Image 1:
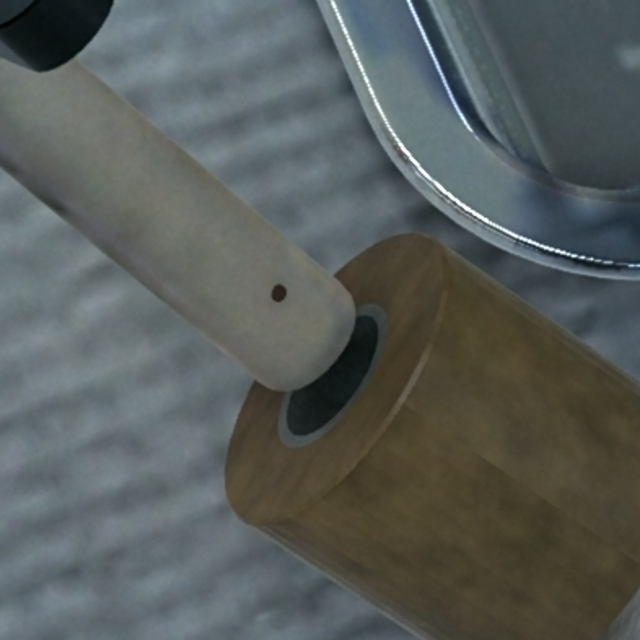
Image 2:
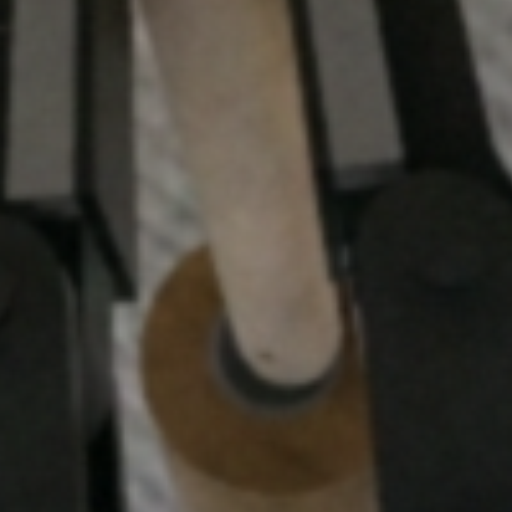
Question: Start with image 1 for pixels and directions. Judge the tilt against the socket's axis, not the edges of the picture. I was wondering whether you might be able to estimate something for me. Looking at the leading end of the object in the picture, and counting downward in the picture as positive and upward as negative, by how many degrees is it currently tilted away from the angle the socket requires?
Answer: +5°

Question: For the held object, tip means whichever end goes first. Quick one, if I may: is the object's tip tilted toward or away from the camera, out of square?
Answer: Away

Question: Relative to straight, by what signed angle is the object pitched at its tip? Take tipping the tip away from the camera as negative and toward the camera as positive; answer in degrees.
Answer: -7°

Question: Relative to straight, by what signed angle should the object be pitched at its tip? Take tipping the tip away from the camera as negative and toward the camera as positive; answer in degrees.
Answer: +7°

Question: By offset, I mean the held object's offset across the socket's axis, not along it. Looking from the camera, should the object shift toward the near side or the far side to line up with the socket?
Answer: Near side

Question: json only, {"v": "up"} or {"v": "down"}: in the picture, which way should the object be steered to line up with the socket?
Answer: {"v": "down"}

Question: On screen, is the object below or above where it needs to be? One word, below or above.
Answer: above
